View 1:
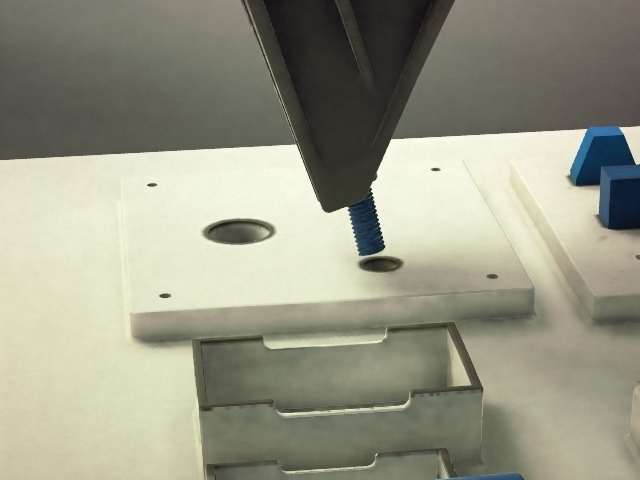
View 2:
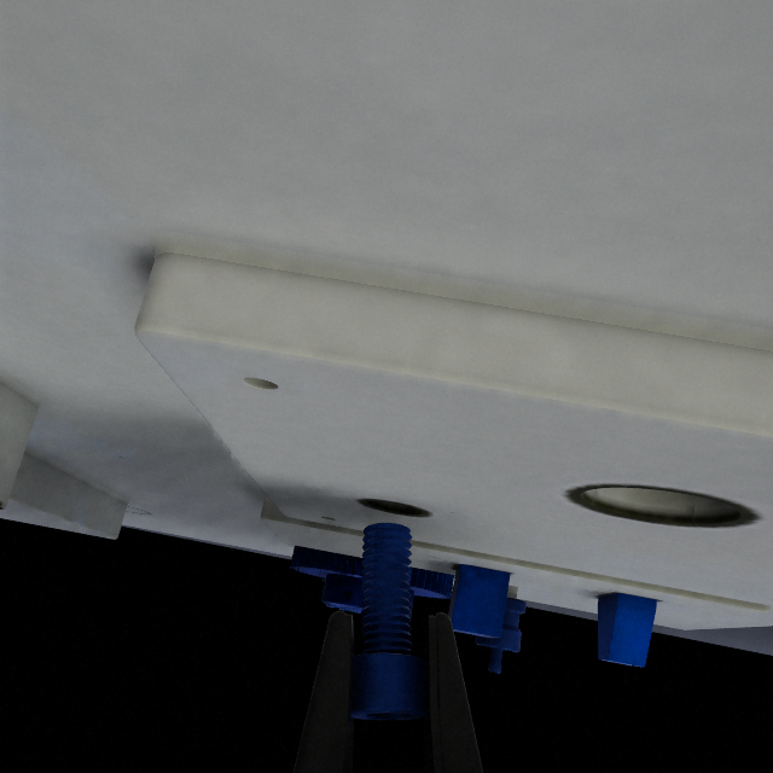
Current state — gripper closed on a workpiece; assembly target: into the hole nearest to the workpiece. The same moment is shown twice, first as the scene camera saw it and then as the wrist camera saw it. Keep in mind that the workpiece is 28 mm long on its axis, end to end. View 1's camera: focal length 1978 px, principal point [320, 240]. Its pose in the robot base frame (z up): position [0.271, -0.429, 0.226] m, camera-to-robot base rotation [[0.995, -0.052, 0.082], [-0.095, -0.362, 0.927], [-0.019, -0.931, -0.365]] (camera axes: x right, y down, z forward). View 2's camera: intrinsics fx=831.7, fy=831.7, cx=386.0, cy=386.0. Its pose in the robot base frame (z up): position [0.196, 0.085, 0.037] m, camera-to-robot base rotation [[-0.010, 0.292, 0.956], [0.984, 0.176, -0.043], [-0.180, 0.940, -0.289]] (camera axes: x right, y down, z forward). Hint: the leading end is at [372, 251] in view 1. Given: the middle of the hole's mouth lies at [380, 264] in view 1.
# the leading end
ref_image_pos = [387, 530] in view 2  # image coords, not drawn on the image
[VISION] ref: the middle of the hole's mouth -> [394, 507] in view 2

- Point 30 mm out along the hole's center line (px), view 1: [379, 163]
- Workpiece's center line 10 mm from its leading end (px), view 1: [364, 217]
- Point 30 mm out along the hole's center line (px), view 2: [360, 698]
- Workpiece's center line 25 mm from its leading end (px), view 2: [388, 694]
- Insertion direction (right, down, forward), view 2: [0.18, -0.94, 0.29]
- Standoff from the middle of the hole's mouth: 4.1 mm
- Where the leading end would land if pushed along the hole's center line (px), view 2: [392, 505]
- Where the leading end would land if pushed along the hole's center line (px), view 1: [372, 265]
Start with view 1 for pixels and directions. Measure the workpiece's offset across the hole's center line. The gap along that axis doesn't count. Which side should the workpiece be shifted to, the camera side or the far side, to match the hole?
The far side, 0.8 mm.
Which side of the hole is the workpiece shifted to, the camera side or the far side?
The camera side, 0.8 mm.
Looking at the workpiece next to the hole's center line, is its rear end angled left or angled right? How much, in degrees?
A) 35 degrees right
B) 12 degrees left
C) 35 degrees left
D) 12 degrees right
B
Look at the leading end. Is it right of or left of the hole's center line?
Left
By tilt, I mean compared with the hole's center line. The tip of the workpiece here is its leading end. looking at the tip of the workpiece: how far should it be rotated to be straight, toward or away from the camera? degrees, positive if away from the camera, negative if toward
+9°
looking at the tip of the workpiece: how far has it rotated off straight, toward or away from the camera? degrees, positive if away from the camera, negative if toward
-9°
